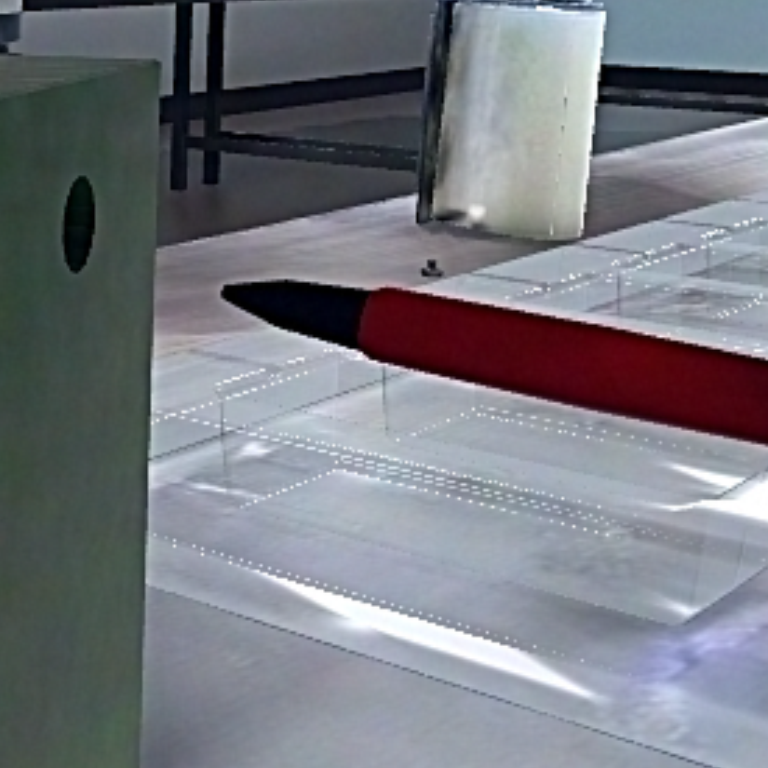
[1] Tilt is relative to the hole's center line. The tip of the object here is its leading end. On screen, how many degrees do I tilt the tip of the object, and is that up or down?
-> 6°, down

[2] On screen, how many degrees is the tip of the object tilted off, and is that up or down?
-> 6°, up

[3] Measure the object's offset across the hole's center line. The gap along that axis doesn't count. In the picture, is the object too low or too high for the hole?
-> It's too low in the picture.

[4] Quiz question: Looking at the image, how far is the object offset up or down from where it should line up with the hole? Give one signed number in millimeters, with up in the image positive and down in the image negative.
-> -4.6 mm

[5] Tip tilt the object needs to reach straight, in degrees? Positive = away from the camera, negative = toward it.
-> -6°
